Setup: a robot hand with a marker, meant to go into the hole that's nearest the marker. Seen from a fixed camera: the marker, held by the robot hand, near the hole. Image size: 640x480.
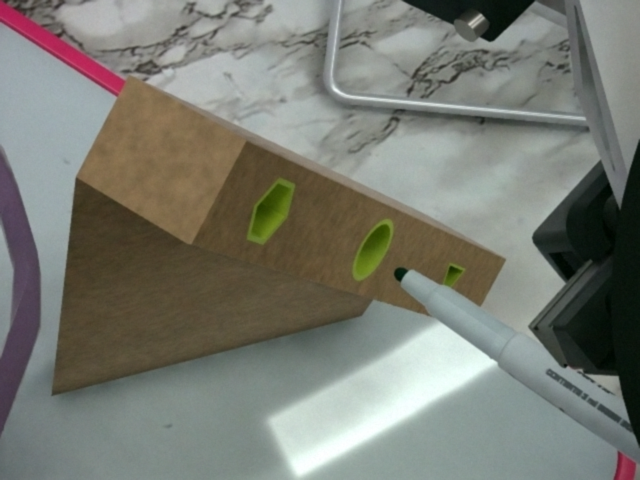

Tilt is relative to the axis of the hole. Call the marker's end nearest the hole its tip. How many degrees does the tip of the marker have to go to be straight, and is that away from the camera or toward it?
3°, toward the camera
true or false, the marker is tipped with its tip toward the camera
false
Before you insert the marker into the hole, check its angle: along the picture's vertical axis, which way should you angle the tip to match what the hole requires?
Down
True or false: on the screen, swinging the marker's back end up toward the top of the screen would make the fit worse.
False
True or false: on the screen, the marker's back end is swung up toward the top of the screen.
False
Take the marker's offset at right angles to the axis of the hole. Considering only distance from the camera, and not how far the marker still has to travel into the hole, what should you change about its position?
Move it closer to the camera
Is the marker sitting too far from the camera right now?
Yes
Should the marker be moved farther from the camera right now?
No
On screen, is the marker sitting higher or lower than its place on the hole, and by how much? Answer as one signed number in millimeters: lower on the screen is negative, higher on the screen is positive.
-1.6 mm
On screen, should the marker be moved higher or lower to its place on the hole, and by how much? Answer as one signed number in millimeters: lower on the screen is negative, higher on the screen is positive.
+1.6 mm
